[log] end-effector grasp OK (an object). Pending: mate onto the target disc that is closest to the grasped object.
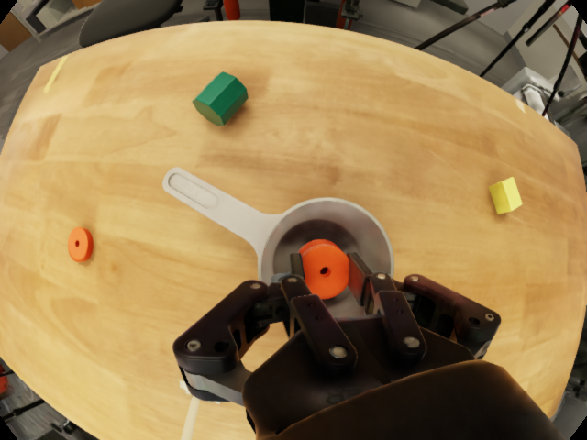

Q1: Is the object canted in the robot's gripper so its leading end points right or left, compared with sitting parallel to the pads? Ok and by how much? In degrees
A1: 0 degrees
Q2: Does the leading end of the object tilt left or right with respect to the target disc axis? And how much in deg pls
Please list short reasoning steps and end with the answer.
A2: Leading end at (322, 270)
10 mm back along its center line: (325, 273)
If it were straight, that would be at (324, 270)
The difference has a component of 0.3 px right
At about 1.47 px/mm, that's 0.3 / 1.47 = 0.2 mm
Its back end leans asin(0.2 / 10) = 1° that way, so its leading end points left
Final answer: left, 1 degree
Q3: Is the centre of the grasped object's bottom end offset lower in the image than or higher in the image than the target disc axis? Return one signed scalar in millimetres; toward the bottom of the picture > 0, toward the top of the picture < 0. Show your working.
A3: Leading end at (322, 270), target disc at (320, 263)
Gap along the axis ≈ 9.2 mm
Pushed straight on, it lands at (320, 269)
Its miss has a component of 5.4 px toward the bottom of the picture
Scale that way ≈ 1.33 px/mm
Offset = 5.4 / 1.33 = 4.1 mm
Final answer: 4.1
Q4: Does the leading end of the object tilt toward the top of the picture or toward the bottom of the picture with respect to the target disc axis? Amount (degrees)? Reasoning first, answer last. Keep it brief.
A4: Leading end at (322, 270)
10 mm back along its center line: (325, 273)
If it were straight, that would be at (324, 270)
The difference has a component of 2.3 px toward the bottom of the picture
At about 1.48 px/mm, that's 2.3 / 1.48 = 1.6 mm
Its back end leans asin(1.6 / 10) = 9° that way, so its leading end points toward the top of the picture
Final answer: up, 9 degrees
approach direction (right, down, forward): [-0.03, 0.15, 0.99]
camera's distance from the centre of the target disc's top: 18.3 cm
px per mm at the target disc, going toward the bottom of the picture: 1.3
